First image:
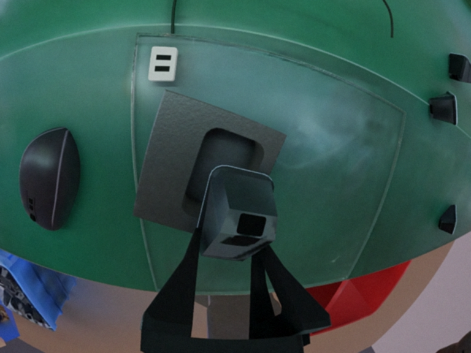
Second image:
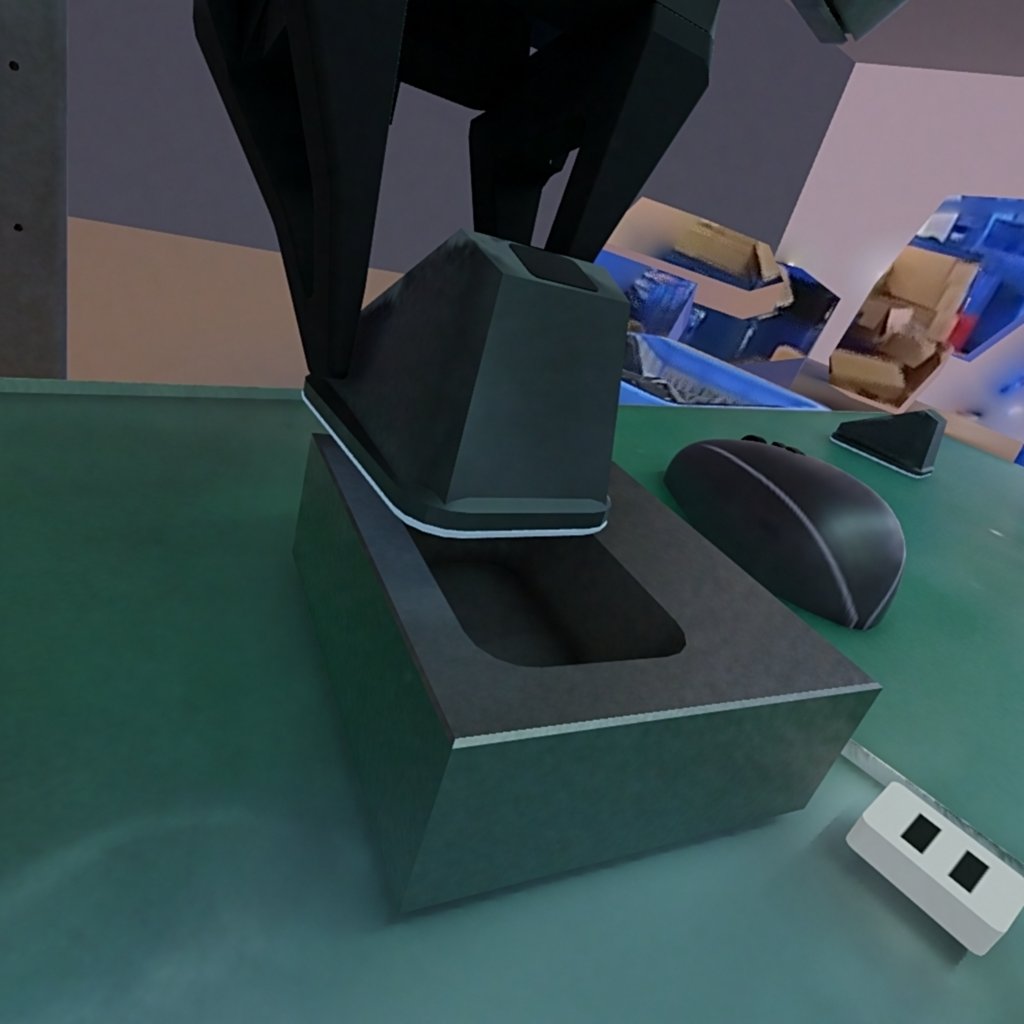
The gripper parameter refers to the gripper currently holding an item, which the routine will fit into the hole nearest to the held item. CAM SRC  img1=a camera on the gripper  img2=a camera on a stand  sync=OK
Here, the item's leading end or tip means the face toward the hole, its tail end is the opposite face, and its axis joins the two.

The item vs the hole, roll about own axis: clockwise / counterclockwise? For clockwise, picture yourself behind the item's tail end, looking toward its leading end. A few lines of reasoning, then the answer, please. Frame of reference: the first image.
Across its leading end, its midline runs from [201, 207] to [259, 218]
Matched to the hole, that would run from [202, 205] to [258, 220]
So it's rolled about 6° counterclockwise
Final answer: counterclockwise

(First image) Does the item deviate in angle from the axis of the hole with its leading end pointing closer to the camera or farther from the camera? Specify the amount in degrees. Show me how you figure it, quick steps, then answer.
If it were straight, the item would be seen about 32° from end-on
It's seen about 33° from end-on
Its tail end leans 33 - 32 = 1° farther from the camera, so its leading end points closer to the camera
Final answer: closer, 1°

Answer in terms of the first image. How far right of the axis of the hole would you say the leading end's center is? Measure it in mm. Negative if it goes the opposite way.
1.8

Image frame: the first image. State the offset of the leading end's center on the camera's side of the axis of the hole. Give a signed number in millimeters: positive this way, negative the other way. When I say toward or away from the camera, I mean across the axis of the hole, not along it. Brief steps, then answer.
The first image: leading end at [231, 213], hole at [221, 180]
The second image: leading end at [441, 457], hole at [518, 547]
Let g be the gap along the axis, d the offset away from the first image's camera, and s the offset to the right in the first image
s ≈ 1.8 mm
In the first image it looks 24.8 mm out along the axis: 0.37 g + 0.93 d - 0.01 s = 24.8
In the second image it looks 13.0 mm out along the axis: 0.89 g + 0.18 d - 0.42 s = 13.0
Solving: g = 10.9 mm, d = 22.3 mm
Final answer: -22.3
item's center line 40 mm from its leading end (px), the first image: [239, 251]
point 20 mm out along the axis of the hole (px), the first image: [224, 192]
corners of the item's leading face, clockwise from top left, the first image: [213, 161], [276, 176], [245, 252], [192, 244]
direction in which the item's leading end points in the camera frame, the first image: [-0.12, -0.37, 0.92]
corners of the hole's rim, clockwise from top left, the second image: [369, 463], [537, 476], [707, 653], [486, 672]
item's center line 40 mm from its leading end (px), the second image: [489, 261]
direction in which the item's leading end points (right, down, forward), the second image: [-0.26, 0.88, 0.39]
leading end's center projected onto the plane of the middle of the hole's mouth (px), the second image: [430, 501]
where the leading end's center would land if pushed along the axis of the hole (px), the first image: [229, 206]
